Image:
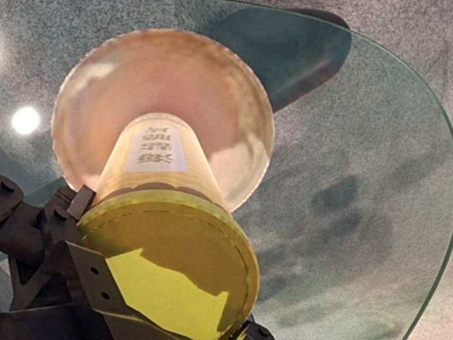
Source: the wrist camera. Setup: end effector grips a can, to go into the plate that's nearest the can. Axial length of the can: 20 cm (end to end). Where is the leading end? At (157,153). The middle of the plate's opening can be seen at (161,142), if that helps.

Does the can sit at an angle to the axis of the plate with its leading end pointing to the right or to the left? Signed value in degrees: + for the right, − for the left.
-2
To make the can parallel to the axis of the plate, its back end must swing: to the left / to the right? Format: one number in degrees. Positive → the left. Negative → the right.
2
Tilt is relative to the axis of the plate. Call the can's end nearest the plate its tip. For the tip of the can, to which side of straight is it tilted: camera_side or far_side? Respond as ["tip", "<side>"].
["tip", "far_side"]
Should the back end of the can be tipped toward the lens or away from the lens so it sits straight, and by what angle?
Away from the lens, 12°
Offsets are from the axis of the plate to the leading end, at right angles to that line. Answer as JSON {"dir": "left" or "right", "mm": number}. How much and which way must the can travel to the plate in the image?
{"dir": "right", "mm": 1.7}
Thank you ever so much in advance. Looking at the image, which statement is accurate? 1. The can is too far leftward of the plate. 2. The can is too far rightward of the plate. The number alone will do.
1
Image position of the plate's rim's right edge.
(269,153)
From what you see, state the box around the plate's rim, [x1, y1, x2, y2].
[54, 31, 271, 231]
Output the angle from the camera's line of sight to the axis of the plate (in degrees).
24
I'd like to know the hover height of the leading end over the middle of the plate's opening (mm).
23.5
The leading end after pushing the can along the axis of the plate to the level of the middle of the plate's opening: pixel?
(159,142)
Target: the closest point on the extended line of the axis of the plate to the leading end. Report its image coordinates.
(160,153)
